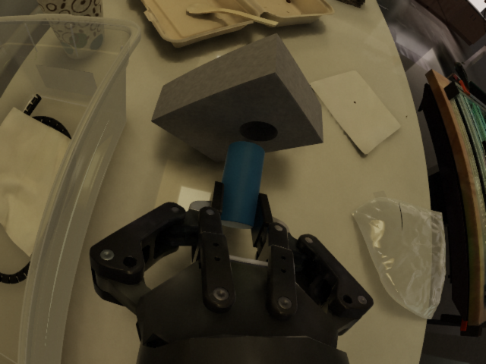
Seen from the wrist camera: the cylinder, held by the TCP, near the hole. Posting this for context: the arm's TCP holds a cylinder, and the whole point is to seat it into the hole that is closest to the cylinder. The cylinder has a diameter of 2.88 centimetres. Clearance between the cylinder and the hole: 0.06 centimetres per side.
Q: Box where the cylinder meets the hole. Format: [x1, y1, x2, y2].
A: [150, 120, 320, 290]
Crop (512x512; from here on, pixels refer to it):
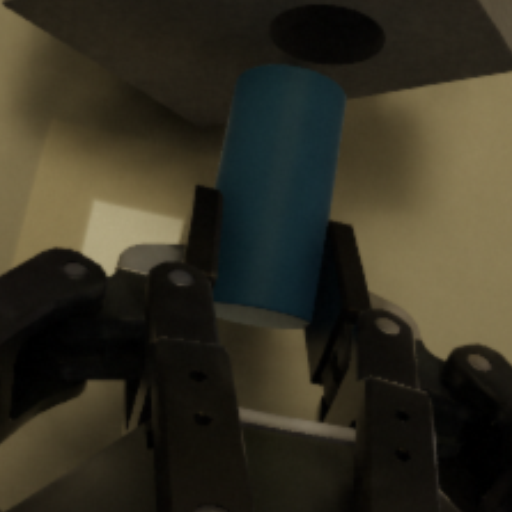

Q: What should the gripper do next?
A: Tilt the cylinder's tail end 3° to the right, pivoting on its leading end. Shift the cylinder 7.7 mm to the right and 6.5 mm toward the viewer. Then push it straight in.
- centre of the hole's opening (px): (327, 36)
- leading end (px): (291, 91)
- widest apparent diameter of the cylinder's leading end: 112 px
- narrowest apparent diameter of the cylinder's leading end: 49 px
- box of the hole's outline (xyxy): [269, 4, 385, 65]
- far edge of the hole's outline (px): (323, 64)
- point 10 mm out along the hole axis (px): (323, 70)
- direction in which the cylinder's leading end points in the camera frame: [0.16, -0.93, 0.32]
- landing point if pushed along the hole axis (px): (296, 46)
